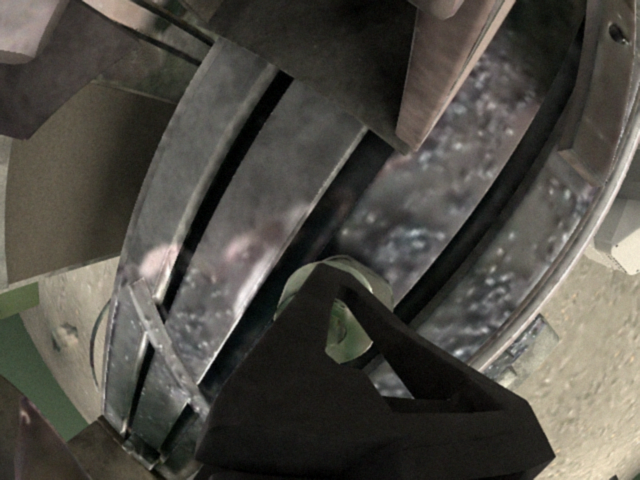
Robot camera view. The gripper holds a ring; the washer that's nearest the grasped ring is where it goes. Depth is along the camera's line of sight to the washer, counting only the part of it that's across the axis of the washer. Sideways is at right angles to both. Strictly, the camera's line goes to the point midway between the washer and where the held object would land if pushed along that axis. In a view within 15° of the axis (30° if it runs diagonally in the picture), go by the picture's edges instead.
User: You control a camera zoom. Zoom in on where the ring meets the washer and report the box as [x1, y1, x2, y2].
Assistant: [200, 170, 440, 410]
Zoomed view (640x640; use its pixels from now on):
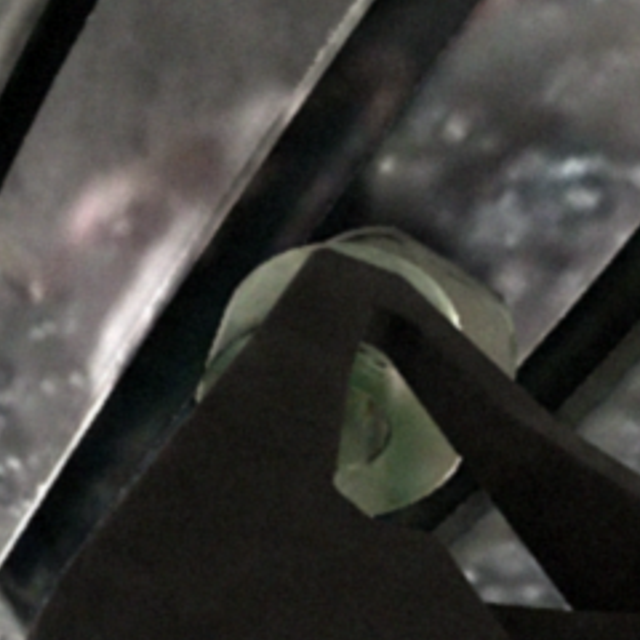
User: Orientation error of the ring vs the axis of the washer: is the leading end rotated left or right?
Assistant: left
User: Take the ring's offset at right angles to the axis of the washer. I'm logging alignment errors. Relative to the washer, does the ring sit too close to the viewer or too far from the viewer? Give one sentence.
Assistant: It sits too close to the viewer.
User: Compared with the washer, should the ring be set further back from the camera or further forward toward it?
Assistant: Further back
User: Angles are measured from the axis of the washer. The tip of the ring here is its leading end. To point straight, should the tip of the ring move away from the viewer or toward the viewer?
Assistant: away
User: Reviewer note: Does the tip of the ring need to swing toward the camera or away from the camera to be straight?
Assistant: The tip needs to swing 8° away from the camera.
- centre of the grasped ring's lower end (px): [341, 347]
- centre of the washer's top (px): [386, 359]
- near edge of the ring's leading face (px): [394, 252]
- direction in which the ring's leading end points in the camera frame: [0.09, -0.40, 0.91]
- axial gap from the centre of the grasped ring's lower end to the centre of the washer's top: 8 mm
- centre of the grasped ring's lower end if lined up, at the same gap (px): [377, 379]
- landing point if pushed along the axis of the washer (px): [352, 329]
